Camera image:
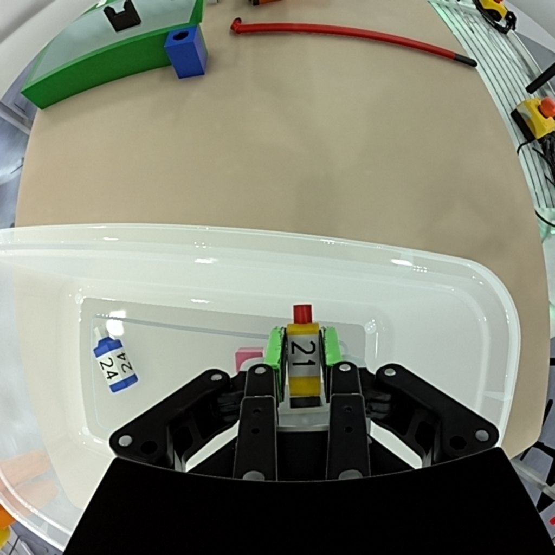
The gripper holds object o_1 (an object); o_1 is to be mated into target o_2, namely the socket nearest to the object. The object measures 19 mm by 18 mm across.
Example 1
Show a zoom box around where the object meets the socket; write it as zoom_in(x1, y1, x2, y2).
zoom_in(200, 280, 350, 430)
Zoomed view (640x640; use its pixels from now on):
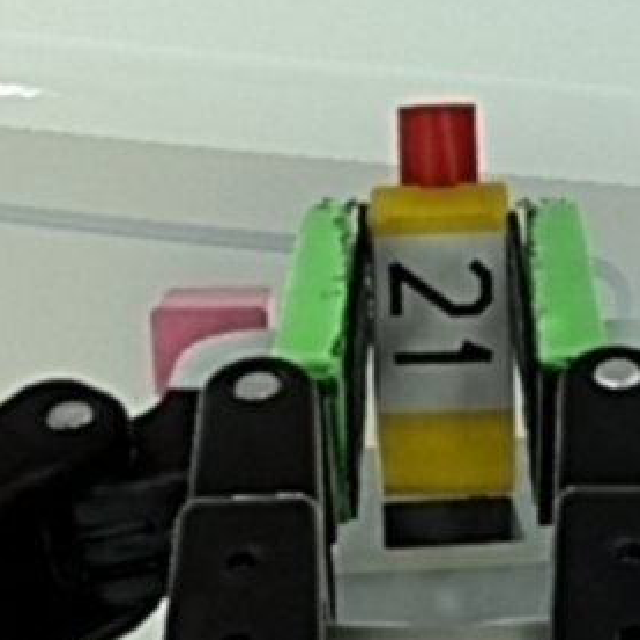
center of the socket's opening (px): (450, 521)
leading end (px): (447, 495)
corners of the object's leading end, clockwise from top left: (381, 493), (513, 490), (514, 497), (379, 500)
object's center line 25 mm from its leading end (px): (443, 325)
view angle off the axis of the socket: 67.7°
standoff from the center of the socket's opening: 6.4 mm
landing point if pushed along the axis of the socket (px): (448, 536)
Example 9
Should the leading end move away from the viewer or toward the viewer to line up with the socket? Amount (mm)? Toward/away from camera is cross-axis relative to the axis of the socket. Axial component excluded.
5.8 mm away
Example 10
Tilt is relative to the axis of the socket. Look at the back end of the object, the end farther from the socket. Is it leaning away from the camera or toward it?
Away
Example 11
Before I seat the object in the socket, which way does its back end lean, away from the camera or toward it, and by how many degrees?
Away from the camera, by 5.1 degrees.
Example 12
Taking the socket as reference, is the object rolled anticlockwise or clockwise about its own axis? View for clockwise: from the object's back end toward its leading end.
clockwise
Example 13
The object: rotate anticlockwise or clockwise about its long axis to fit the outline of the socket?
anticlockwise
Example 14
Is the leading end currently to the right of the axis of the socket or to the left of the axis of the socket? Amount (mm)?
0.4 mm left
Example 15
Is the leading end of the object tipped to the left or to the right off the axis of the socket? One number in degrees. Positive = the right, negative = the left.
-0.3
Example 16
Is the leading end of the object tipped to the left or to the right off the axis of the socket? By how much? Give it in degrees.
0.3° left
